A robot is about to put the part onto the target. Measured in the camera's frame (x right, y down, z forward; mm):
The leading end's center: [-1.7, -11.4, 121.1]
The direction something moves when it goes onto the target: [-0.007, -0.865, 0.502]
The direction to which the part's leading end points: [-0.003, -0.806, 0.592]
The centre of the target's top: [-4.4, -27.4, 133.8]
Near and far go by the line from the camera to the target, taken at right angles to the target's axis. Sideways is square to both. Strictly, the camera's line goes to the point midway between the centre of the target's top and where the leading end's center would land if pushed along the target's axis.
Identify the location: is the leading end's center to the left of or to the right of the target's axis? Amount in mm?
Right, 2.5 mm
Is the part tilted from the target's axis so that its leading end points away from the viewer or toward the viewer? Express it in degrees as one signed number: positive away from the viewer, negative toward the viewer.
6
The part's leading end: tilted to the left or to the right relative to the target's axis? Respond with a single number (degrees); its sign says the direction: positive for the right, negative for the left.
0
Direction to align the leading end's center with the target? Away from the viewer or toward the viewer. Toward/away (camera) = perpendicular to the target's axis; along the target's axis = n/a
Away
